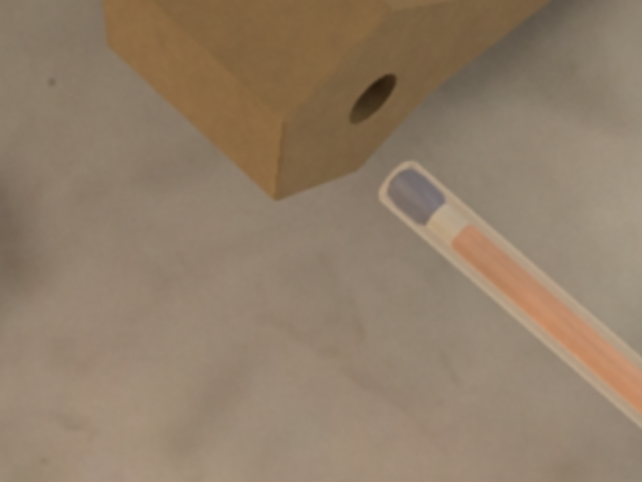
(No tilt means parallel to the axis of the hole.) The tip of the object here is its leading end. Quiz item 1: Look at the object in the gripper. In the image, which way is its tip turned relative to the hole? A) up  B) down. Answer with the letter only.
B
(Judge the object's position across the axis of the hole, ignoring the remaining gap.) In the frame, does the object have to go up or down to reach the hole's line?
It has to go up in the frame.
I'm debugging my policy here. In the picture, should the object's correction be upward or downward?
Upward
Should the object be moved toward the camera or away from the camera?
away from the camera
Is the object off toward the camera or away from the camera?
toward the camera
